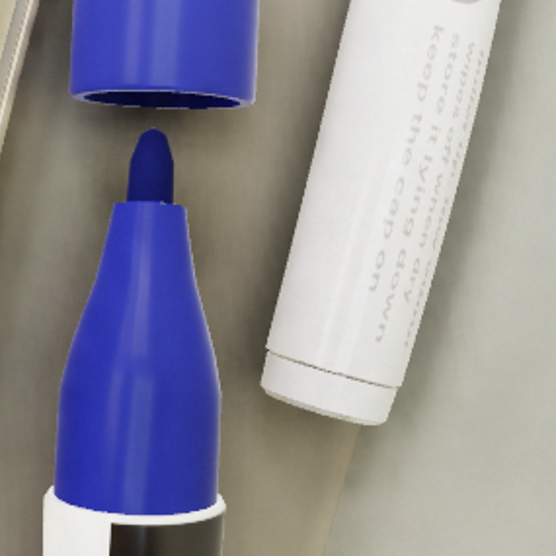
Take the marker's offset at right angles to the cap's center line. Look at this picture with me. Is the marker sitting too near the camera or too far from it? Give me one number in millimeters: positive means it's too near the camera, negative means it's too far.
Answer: +5.1 mm
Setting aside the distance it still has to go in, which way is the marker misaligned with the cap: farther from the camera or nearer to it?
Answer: Nearer
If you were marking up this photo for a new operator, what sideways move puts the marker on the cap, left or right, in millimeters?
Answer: Right, 0.7 mm
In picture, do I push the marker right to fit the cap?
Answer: Yes
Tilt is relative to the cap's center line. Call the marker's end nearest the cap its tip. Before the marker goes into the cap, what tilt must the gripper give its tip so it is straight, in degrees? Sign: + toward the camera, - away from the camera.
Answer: +6.9°
